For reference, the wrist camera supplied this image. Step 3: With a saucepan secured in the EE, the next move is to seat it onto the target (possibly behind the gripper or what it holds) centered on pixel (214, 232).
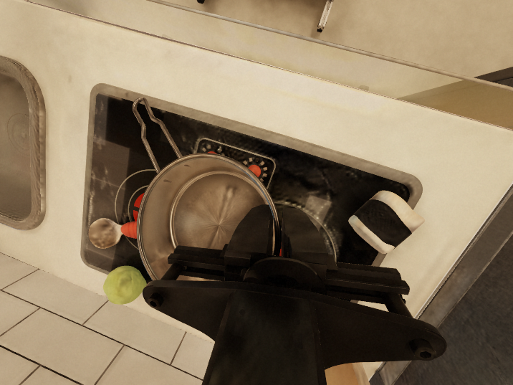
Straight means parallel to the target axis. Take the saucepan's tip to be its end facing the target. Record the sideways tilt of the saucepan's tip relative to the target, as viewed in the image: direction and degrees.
Right, 5°
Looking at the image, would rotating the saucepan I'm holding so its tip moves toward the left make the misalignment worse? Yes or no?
No
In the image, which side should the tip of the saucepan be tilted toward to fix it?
Left
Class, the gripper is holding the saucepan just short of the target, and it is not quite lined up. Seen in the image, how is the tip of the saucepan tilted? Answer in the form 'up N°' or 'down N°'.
down 15°
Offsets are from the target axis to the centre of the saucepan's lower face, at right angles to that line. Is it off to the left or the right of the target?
right
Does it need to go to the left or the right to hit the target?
left
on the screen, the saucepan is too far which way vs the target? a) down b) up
b
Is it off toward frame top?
Yes
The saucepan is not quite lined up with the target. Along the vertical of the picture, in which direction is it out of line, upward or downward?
Upward
